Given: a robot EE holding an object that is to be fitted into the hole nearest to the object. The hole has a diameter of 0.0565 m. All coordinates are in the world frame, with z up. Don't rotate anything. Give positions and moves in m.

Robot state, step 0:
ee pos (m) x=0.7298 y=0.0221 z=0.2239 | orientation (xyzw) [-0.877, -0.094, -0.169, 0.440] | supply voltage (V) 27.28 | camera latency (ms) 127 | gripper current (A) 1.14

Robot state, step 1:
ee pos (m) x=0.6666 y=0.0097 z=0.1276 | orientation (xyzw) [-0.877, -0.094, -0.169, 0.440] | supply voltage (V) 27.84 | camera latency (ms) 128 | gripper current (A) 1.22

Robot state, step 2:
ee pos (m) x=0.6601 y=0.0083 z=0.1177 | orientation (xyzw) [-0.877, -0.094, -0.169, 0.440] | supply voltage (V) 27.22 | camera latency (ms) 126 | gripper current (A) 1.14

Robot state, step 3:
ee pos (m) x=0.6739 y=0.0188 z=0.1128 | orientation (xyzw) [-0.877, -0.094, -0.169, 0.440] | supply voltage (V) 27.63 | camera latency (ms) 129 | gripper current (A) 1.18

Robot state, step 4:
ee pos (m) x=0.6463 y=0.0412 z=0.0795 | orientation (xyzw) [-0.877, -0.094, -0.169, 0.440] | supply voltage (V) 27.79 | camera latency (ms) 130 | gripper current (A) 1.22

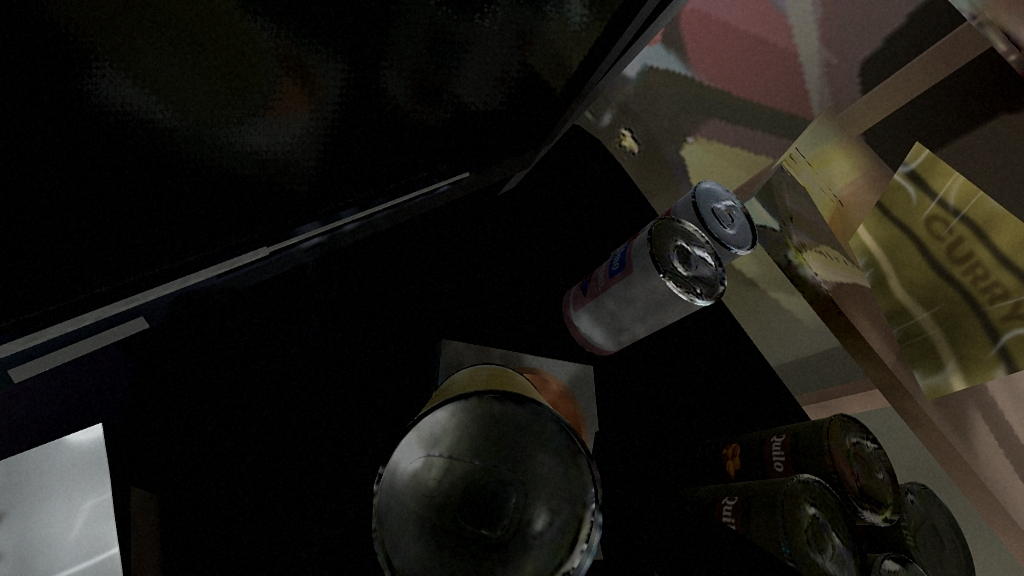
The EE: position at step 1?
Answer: x=0.6666 y=0.0097 z=0.1276

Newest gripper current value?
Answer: 1.22 A

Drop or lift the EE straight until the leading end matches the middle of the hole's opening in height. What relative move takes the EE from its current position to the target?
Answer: x=0.0000 y=0.0000 z=-0.0199

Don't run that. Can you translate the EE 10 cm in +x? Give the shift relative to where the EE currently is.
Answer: x=0.1000 y=0.0000 z=0.0000
